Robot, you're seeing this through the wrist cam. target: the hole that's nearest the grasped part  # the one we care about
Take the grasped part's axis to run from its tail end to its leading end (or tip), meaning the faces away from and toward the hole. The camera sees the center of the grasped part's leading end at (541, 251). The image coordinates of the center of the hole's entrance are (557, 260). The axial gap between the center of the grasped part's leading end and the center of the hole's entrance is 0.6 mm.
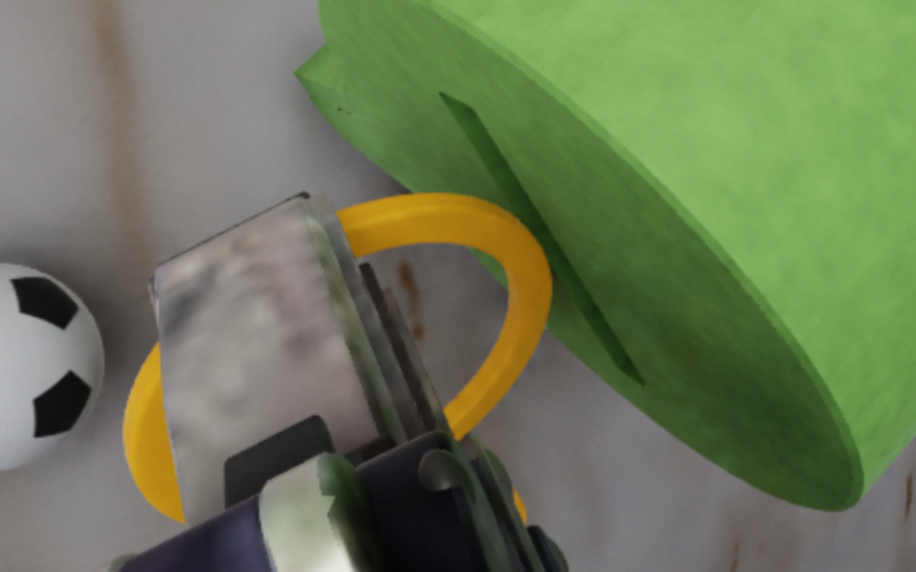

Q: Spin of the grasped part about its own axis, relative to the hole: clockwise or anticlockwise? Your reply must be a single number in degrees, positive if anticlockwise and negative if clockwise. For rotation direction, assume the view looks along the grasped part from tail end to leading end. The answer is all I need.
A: -15
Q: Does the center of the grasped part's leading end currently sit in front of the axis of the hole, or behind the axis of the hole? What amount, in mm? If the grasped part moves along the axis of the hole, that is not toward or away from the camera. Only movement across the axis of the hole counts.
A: behind, 0.4 mm
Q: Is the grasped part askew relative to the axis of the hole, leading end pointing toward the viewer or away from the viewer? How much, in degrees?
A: toward, 4°
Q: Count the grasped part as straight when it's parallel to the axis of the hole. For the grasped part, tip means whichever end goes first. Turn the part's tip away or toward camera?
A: away
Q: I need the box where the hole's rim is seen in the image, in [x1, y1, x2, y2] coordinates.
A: [436, 89, 651, 392]
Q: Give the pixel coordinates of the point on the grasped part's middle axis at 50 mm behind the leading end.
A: (238, 457)
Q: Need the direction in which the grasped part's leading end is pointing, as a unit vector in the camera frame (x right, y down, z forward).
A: [0.83, -0.56, 0.10]
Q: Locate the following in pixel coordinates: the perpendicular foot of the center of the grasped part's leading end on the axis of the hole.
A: (554, 263)
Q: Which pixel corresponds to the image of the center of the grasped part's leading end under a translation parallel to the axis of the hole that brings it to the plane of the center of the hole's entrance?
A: (544, 248)
